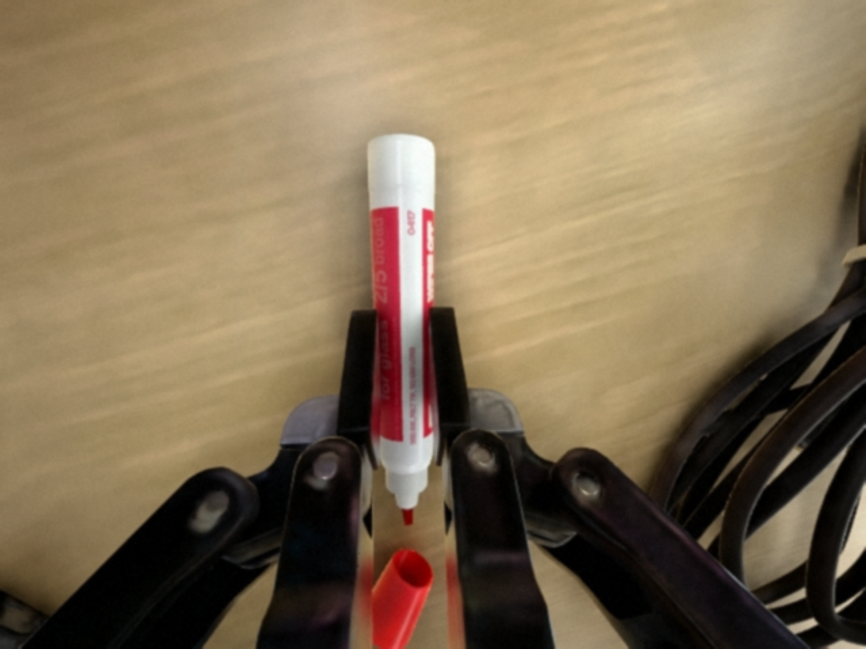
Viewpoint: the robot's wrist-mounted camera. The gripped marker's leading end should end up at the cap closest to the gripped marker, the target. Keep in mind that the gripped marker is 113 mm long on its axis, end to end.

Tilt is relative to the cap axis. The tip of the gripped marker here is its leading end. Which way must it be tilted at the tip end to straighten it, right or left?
left
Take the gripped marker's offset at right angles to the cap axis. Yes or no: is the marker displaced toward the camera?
Yes
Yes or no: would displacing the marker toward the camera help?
No
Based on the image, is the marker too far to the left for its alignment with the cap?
Yes
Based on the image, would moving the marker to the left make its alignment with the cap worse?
Yes
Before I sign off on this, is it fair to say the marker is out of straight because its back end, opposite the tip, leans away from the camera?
No
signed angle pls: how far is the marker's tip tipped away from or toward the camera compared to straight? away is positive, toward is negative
+7°
